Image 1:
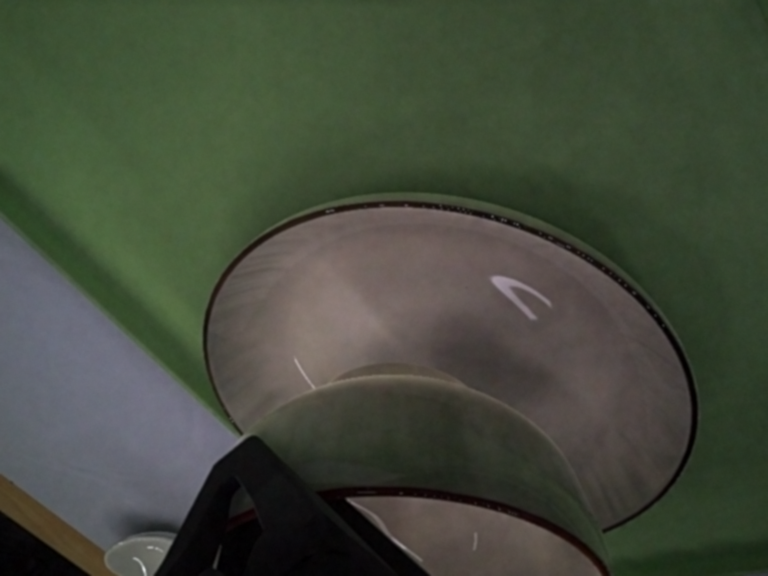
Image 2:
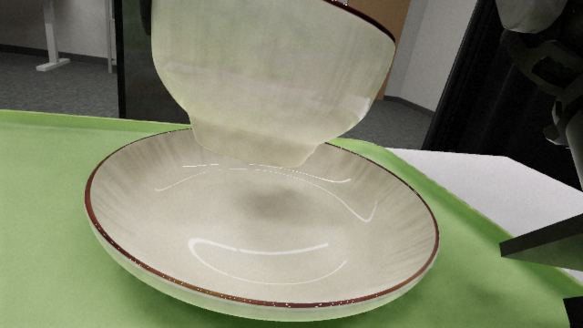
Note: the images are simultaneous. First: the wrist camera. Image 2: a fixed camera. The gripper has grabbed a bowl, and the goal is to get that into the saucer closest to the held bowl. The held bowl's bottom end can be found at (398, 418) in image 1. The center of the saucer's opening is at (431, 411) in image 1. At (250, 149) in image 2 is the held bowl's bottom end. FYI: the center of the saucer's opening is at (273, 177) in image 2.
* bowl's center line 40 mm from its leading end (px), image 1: (392, 525)
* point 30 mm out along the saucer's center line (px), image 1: (414, 479)
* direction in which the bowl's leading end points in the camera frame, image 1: [0.06, -0.65, 0.76]
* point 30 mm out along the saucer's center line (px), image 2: (281, 127)
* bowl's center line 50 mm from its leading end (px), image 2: (271, 54)
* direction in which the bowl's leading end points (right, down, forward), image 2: [-0.24, 0.95, 0.22]
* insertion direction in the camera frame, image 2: [-0.17, 0.91, 0.38]
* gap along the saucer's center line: 16 mm
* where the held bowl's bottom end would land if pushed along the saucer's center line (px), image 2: (247, 176)
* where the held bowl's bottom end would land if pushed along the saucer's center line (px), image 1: (408, 384)

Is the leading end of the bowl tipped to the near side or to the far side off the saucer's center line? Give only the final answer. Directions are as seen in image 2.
near side

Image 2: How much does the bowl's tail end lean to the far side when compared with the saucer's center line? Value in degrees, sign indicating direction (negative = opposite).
10

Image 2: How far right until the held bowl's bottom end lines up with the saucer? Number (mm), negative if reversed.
15

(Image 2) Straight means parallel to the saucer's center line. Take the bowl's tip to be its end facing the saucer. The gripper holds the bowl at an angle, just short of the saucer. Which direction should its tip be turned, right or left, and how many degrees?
Right, 5 degrees

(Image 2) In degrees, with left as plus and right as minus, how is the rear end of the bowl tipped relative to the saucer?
-5°

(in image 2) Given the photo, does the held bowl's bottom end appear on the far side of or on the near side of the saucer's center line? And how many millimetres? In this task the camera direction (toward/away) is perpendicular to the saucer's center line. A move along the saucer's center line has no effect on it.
near side, 3 mm

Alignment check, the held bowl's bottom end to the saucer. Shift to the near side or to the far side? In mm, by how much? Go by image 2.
far side, 3 mm

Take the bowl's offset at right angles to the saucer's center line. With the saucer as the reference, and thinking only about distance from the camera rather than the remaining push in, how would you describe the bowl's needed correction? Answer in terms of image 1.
Further from the camera

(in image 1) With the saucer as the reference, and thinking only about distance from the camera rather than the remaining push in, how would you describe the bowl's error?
Closer to the camera than the target

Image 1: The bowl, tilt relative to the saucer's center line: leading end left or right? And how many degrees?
left, 11°

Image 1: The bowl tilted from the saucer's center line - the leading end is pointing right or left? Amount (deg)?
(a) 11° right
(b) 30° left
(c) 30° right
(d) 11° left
d
